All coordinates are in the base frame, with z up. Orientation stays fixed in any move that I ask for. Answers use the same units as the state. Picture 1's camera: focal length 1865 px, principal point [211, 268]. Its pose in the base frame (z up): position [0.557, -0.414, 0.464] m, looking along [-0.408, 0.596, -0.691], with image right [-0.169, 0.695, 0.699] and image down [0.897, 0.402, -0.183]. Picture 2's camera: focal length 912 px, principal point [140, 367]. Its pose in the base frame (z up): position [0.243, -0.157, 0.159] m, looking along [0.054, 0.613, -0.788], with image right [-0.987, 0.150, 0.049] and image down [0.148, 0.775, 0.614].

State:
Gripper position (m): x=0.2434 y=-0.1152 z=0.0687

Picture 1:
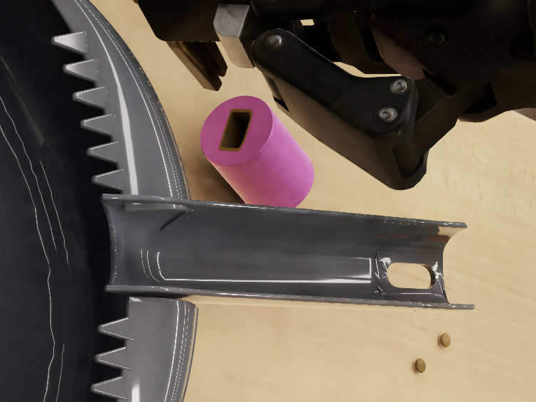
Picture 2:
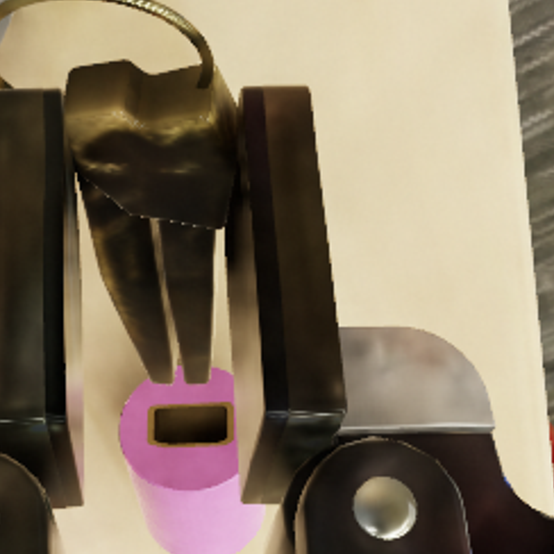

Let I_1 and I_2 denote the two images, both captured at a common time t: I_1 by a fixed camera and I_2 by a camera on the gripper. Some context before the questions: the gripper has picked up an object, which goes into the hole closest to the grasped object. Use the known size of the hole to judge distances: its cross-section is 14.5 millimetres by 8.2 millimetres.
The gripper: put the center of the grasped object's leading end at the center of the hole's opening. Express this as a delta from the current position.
x=-0.0001 y=0.0281 z=-0.0179
